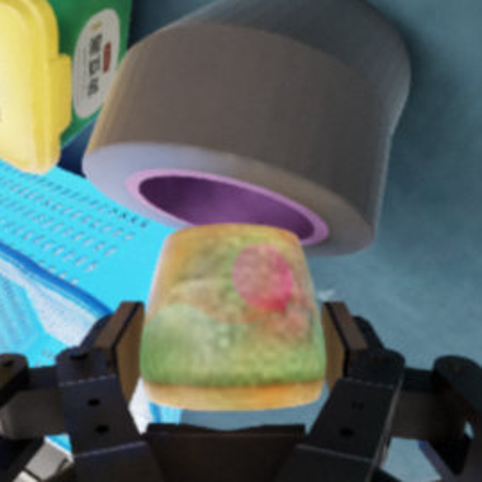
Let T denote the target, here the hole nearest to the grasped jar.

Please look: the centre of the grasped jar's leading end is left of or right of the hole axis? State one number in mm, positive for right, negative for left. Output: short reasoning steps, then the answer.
Leading end at (231, 238), hole at (225, 212)
Gap along the axis ≈ 7.4 mm
Pushed straight in, it lands at (237, 217)
Its miss has a component of 12.4 px right
Scale that way ≈ 2.99 px/mm
Offset = 12.4 / 2.99 = 4.1 mm
So: 4.1

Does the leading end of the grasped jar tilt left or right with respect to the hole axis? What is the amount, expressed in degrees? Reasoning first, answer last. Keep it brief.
Leading end at (231, 238)
50 mm back along its center line: (233, 390)
If it were straight, that would be at (195, 385)
The difference has a component of 37.9 px right
At about 3.1 px/mm, that's 37.9 / 3.1 = 12.2 mm
Its back end leans asin(12.2 / 50) = 14° that way, so its leading end points left
So: 14° left

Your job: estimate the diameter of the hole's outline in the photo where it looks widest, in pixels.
181

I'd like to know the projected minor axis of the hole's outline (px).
49

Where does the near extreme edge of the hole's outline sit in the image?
(231, 184)

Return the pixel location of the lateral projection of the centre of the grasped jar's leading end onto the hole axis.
(220, 233)
